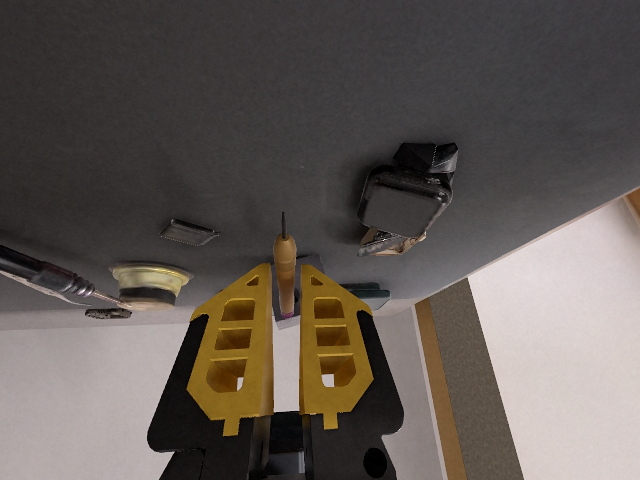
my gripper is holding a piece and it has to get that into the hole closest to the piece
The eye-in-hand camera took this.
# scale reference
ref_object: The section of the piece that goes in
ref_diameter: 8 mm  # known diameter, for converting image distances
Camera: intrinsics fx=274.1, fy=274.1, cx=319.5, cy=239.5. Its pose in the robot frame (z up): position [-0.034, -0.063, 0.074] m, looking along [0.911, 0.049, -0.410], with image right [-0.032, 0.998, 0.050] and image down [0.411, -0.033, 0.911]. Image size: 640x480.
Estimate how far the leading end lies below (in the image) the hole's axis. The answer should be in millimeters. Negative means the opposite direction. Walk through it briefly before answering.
Leading end at [287, 312], hole at [290, 295]
Gap along the axis ≈ 30.0 mm
Pushed straight in, it lands at [287, 319]
Its miss has a component of 24.6 px down in the image
Scale that way ≈ 1.41 px/mm
Offset = 24.6 / 1.41 = 17.4 mm
Answer: +17.4

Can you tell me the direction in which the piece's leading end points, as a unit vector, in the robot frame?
[0.99, -0.06, 0.15]

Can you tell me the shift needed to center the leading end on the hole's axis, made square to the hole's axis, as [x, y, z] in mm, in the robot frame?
[0.1, 2.0, -17.3]

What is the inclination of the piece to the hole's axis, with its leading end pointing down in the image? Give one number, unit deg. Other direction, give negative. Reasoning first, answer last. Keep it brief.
Leading end at [287, 312]
50 mm back along its center line: [285, 276]
If it were straight, that would be at [285, 292]
The difference has a component of 16.5 px up in the image
At about 2.2 px/mm, that's 16.5 / 2.2 = 7.5 mm
Its tail end leans asin(7.5 / 50) = 9° that way, so its leading end points down in the image
Answer: +9

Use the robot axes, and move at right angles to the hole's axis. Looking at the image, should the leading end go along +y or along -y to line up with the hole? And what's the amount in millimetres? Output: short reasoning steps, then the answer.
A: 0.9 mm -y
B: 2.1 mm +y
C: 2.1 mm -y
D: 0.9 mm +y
Move right ≈ 1.2 mm, along [0.06, 1.00, 0.05]
Move down in the image ≈ -17.4 mm, along [0.00, -0.05, 1.00]
y: 1.2 × 1.0 + -17.4 × -0.05 = 2.1 mm
Answer: B

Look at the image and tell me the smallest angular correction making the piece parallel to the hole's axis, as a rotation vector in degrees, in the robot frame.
[1, 9, 0]

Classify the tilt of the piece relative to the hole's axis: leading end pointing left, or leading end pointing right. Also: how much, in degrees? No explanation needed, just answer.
0 degrees
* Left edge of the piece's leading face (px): [280, 312]
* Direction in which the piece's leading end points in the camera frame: [-0.09, 0.54, 0.83]
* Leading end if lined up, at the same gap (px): [290, 284]
